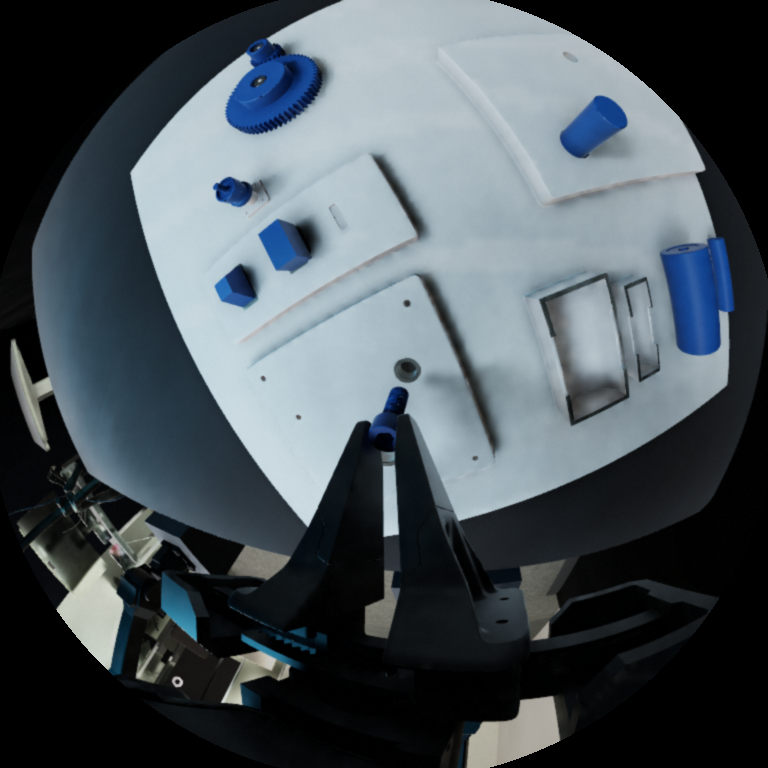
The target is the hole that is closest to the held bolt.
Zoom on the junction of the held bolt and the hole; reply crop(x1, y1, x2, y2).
crop(340, 360, 440, 460)
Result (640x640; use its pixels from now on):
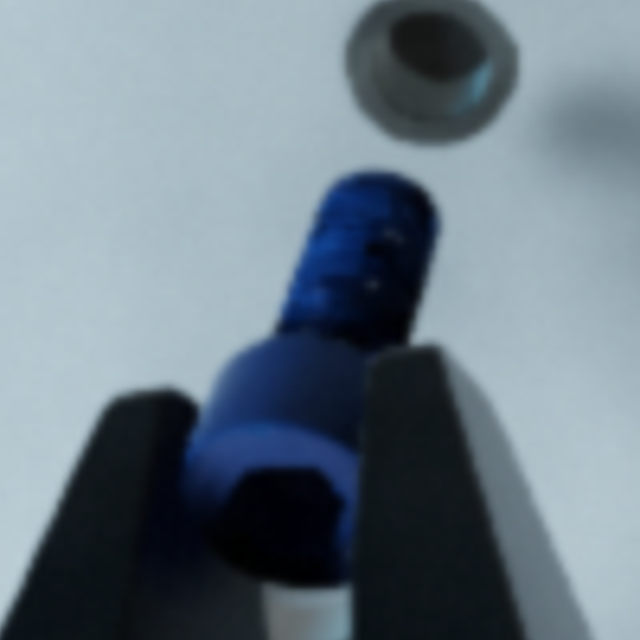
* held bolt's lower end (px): (380, 217)
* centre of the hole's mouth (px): (430, 67)
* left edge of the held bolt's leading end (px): (321, 199)
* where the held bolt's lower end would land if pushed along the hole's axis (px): (406, 128)
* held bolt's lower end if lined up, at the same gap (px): (408, 149)
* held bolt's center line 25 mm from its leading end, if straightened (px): (326, 397)
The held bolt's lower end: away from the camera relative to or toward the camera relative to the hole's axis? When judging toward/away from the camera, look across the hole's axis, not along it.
away
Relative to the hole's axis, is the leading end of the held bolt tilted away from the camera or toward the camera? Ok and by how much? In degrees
toward, 12.0°
